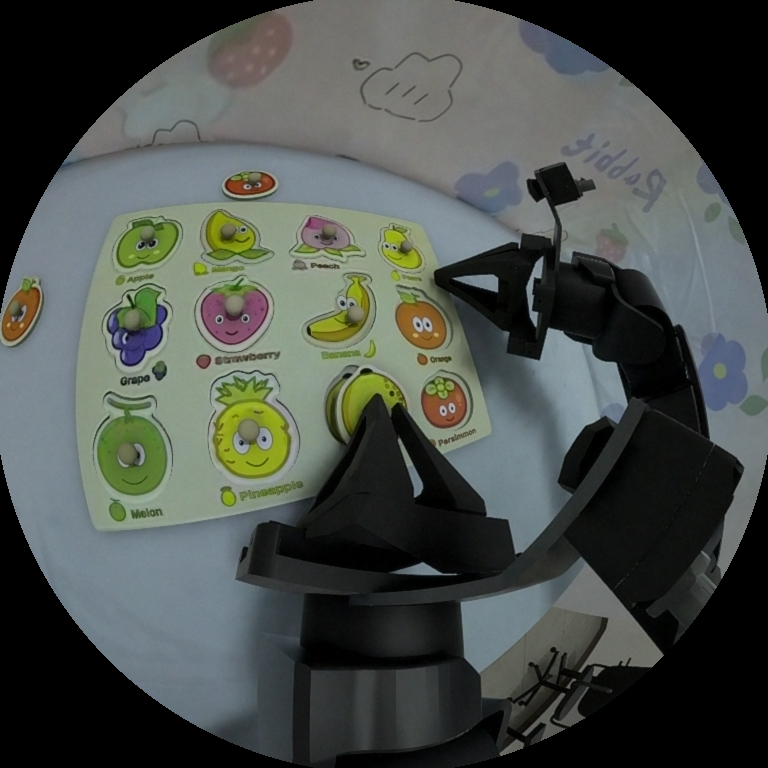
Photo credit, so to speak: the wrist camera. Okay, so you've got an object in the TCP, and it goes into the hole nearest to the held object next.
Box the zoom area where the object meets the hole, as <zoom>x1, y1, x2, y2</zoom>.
<zoom>300, 320, 490, 510</zoom>
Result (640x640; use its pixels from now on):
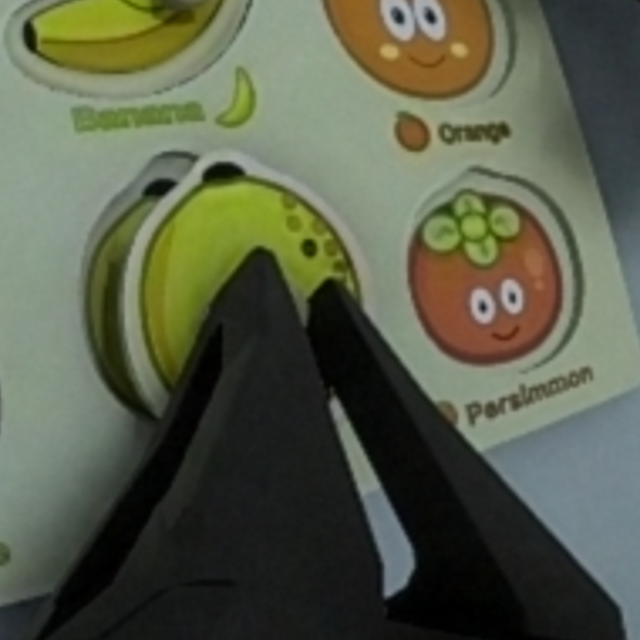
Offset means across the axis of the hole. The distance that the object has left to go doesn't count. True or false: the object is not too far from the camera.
False
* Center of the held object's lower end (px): [249, 314]
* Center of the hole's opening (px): [208, 303]
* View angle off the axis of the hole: 25°
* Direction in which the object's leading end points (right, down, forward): [-0.44, 0.20, 0.88]
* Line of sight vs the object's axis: 25°
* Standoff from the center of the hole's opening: 8.6 mm
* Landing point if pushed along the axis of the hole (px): [229, 322]
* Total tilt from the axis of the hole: 4°
